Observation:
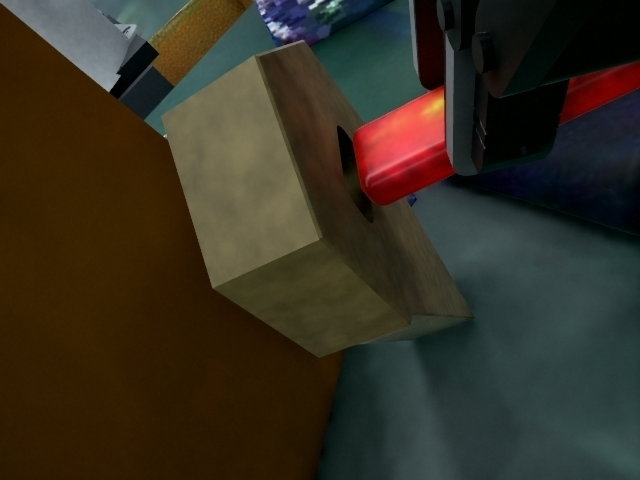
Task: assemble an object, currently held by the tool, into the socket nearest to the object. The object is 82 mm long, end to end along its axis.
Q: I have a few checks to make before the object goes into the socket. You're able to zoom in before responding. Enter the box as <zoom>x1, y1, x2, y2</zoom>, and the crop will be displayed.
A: <zoom>250, 90, 460, 300</zoom>
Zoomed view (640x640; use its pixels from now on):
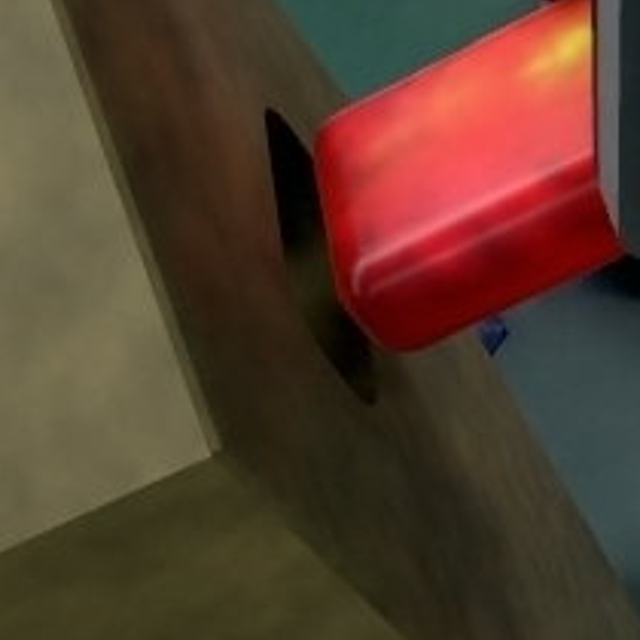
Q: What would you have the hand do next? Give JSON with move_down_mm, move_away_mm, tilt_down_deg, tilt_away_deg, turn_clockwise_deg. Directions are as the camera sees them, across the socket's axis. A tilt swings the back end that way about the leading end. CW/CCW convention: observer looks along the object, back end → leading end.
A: {"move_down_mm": -0.3, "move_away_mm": 2.8, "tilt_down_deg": 0, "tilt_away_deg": -3, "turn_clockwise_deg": 0}
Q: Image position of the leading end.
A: (335, 247)
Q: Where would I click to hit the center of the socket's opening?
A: (319, 251)
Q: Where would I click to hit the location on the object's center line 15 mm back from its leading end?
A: (493, 169)
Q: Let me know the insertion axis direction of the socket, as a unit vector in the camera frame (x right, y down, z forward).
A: [-0.84, 0.38, 0.38]
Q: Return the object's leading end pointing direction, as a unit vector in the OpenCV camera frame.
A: [-0.86, 0.39, 0.33]
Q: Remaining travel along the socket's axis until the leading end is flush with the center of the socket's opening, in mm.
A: 2.2 mm
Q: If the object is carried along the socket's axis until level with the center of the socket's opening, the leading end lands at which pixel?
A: (313, 258)
